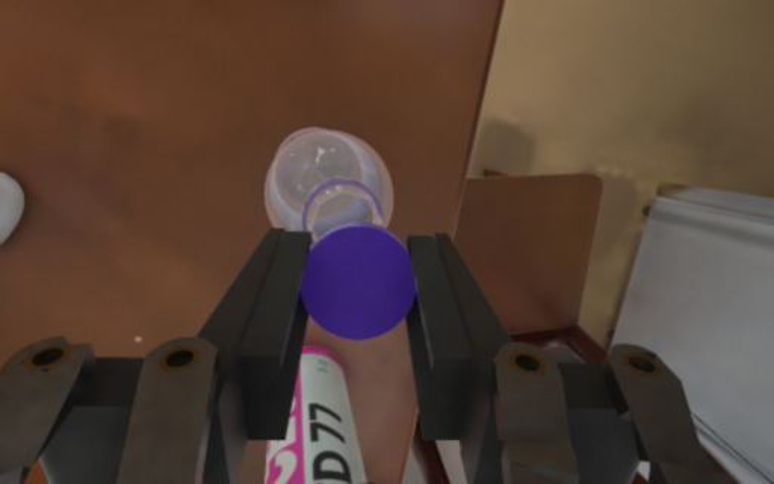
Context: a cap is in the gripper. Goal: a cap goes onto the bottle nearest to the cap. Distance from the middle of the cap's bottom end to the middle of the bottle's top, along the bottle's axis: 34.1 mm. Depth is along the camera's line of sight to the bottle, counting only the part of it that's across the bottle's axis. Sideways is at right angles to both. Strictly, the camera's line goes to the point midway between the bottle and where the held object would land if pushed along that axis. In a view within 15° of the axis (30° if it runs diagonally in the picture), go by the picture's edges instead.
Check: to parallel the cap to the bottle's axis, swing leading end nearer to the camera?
Yes

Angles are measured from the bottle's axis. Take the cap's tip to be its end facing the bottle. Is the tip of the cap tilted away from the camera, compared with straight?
Yes

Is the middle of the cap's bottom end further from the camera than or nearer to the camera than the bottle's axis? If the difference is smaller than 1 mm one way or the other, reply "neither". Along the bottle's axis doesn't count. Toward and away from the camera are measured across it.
Further

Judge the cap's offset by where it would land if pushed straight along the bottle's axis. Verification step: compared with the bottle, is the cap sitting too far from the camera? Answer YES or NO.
YES

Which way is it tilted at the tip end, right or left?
right

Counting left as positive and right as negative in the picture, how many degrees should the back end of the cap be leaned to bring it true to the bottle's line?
-4°

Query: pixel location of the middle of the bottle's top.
(346, 225)

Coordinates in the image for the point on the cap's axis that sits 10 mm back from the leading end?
(358, 283)

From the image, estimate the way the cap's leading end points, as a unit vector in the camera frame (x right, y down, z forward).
[-0.06, -0.11, 0.99]

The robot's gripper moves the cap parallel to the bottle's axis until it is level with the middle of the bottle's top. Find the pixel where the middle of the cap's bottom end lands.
(345, 246)

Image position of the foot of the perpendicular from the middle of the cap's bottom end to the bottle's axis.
(360, 251)
